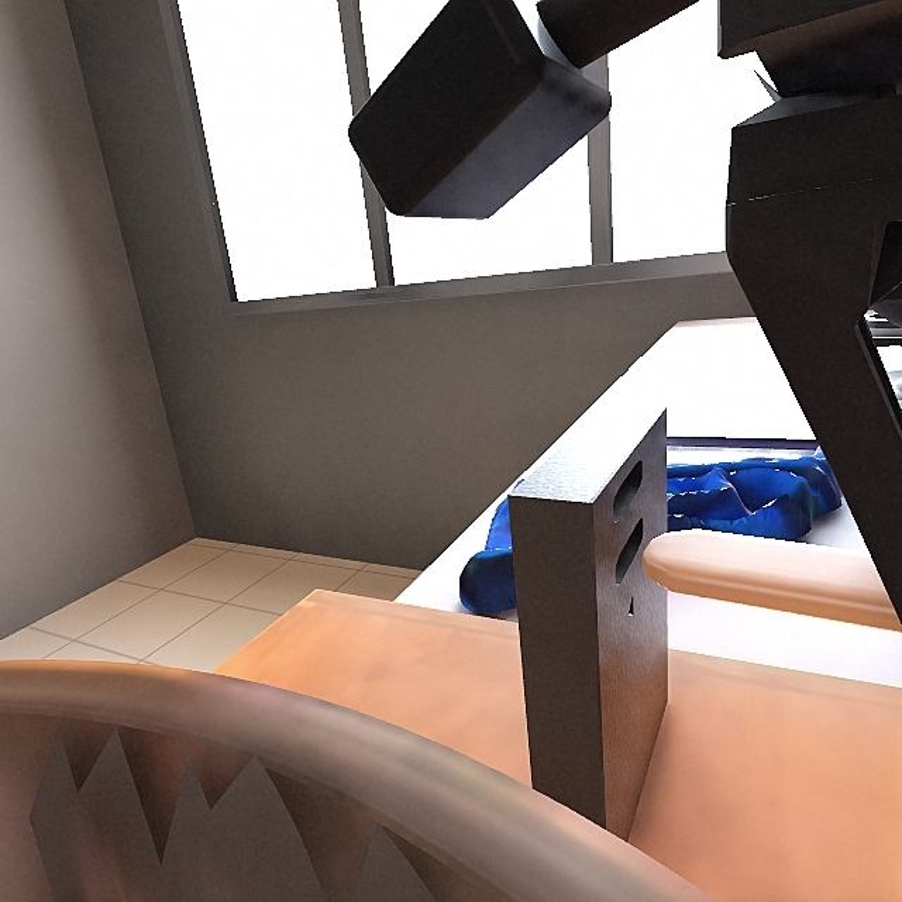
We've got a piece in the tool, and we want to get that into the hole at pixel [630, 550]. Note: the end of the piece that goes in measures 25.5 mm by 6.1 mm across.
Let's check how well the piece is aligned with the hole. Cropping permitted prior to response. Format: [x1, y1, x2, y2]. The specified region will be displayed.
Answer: [442, 280, 902, 740]
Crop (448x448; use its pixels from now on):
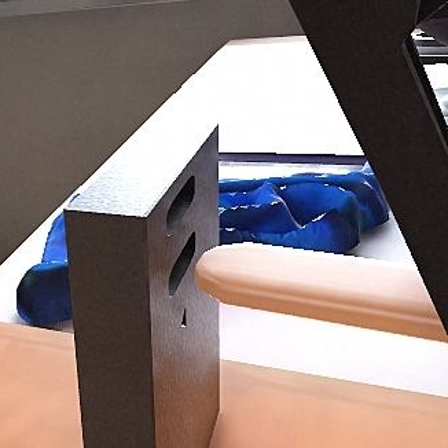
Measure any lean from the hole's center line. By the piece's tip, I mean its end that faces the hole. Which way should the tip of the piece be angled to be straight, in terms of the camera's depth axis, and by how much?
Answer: Toward the camera, 4°
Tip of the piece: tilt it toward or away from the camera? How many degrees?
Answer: Toward, 4°
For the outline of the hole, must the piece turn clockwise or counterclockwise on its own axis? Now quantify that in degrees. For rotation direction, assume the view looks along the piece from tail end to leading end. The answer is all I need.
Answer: 2° counterclockwise
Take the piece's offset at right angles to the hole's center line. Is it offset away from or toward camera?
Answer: Away
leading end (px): (200, 265)
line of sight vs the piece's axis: 76°
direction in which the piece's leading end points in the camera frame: [-0.84, -0.04, 0.55]
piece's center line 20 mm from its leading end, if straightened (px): (295, 278)
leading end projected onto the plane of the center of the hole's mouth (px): (188, 264)
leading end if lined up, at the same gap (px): (195, 264)
